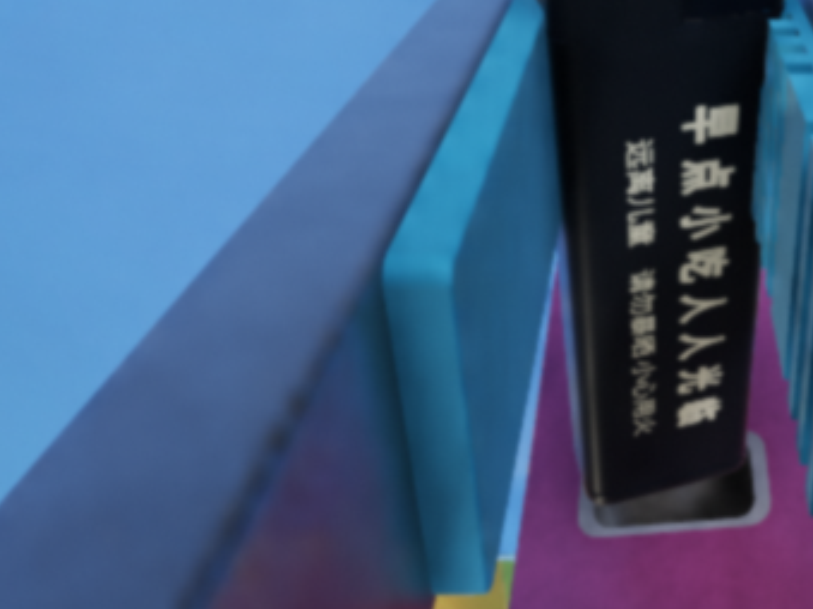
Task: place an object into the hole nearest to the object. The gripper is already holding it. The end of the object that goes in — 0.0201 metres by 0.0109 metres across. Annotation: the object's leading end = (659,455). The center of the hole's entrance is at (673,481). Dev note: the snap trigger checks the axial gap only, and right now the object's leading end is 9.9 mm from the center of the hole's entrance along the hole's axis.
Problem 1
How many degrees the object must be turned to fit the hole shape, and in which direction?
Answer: 16° clockwise
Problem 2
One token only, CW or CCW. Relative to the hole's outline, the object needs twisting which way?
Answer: CW
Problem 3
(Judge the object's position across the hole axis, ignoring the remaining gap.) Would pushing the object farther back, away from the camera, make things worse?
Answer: No
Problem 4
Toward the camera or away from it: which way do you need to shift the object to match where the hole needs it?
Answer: Away
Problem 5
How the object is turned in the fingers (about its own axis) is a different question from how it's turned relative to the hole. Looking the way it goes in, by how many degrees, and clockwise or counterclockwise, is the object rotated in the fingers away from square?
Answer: It's rotated 16° counterclockwise away from square.
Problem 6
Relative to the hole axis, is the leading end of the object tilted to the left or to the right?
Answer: Left
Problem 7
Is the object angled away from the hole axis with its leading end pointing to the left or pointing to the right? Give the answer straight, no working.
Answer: Left
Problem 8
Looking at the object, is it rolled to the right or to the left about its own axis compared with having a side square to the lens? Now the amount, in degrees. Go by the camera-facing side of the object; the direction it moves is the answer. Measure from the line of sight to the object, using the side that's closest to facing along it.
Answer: Right, 16°
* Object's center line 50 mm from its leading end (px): (658,118)
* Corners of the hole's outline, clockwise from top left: (597,449), (749,436), (756,516), (592,529)
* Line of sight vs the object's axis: 36°
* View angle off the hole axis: 34°
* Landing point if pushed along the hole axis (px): (669,500)
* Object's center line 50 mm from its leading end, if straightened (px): (584,129)
